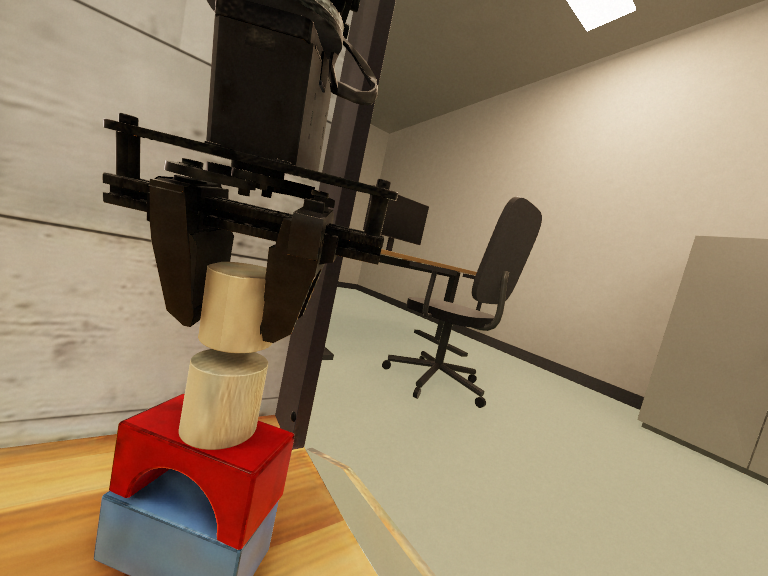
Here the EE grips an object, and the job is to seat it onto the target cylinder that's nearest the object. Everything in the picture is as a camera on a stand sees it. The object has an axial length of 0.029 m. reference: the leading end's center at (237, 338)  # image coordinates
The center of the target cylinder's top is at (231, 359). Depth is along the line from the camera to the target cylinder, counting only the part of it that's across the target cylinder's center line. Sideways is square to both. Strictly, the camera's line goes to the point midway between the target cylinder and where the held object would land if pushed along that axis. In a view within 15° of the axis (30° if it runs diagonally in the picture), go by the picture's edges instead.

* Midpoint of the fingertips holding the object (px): (240, 324)
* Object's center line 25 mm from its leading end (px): (246, 280)
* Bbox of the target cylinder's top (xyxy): [190, 347, 268, 375]
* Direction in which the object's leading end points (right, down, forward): [-0.23, 0.96, 0.18]
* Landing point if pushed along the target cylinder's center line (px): (234, 355)
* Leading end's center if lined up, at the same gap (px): (234, 342)
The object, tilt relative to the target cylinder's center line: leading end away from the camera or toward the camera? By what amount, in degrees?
Away, 4.7 deg
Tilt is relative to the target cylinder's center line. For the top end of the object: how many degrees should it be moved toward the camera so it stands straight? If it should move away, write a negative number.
-4.7°
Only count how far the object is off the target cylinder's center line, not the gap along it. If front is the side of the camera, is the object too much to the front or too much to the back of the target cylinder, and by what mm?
Too much to the back, 4.9 mm.
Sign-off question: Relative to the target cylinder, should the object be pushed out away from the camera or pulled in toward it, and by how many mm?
In toward the camera, 4.9 mm
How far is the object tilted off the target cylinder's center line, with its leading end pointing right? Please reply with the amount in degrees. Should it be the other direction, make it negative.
1.0
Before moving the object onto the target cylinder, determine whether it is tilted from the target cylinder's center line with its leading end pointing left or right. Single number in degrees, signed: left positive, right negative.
-1.0
